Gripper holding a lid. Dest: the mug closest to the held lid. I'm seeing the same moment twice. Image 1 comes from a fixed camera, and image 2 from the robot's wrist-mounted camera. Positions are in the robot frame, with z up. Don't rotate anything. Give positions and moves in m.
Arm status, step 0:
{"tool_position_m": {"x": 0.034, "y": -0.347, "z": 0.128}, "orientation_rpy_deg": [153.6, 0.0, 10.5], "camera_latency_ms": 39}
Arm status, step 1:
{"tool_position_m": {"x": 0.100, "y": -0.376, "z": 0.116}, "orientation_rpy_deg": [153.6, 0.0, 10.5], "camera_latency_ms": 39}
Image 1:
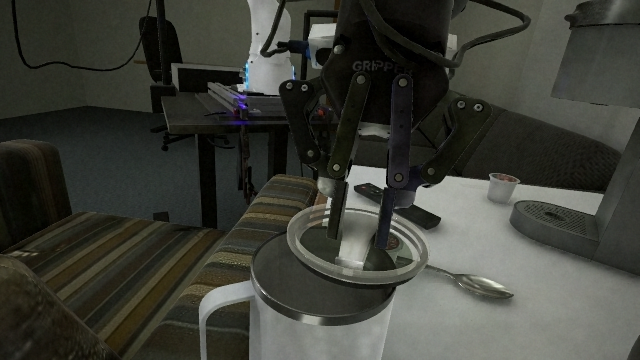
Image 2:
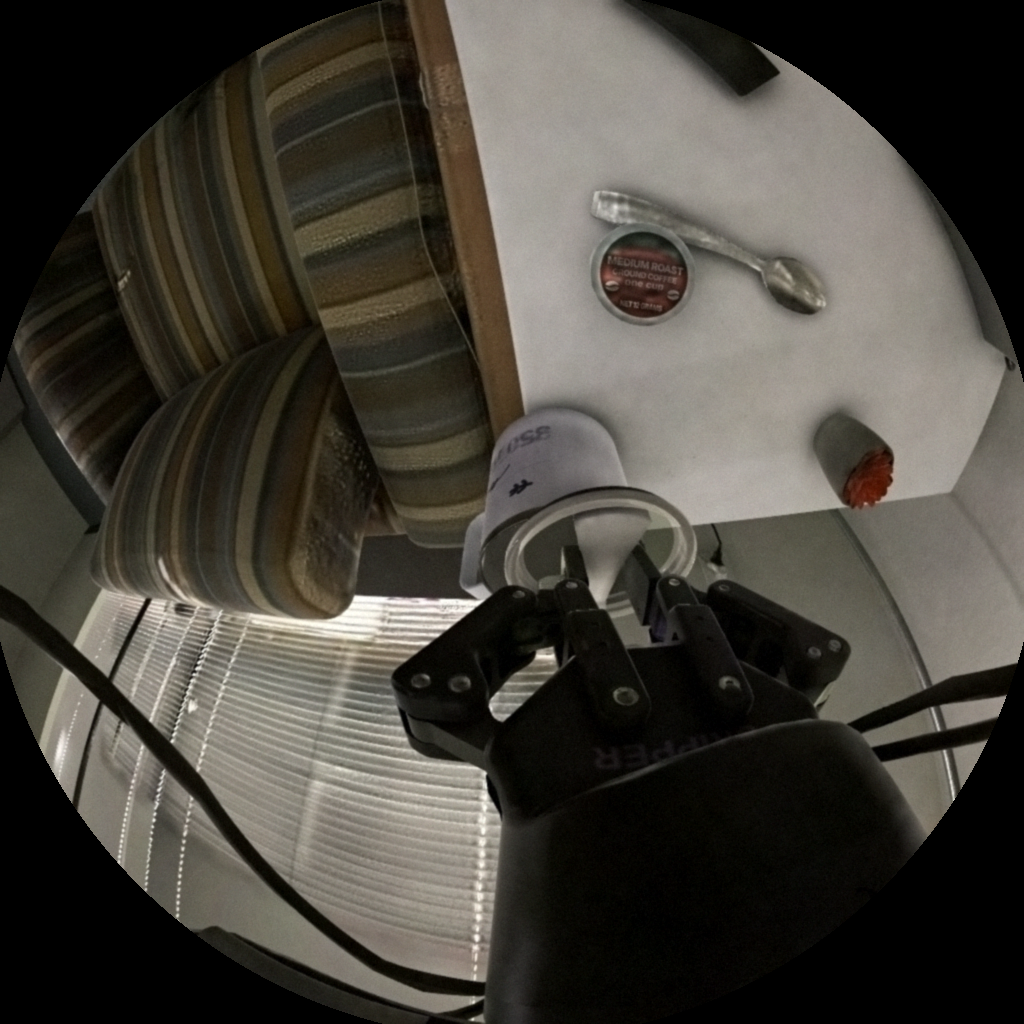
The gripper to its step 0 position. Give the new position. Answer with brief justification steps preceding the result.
Now at {"x": 0.100, "y": -0.376, "z": 0.116}
Move by {"x": -0.066, "y": 0.029, "z": 0.012}
x: 0.100 - 0.066 = 0.034
y: -0.376 + 0.029 = -0.347
z: 0.116 + 0.012 = 0.128
Answer: {"x": 0.034, "y": -0.347, "z": 0.128}

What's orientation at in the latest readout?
[153.6, 0.0, 10.5]

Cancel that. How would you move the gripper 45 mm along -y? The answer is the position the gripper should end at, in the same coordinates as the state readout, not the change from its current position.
{"x": 0.100, "y": -0.421, "z": 0.116}
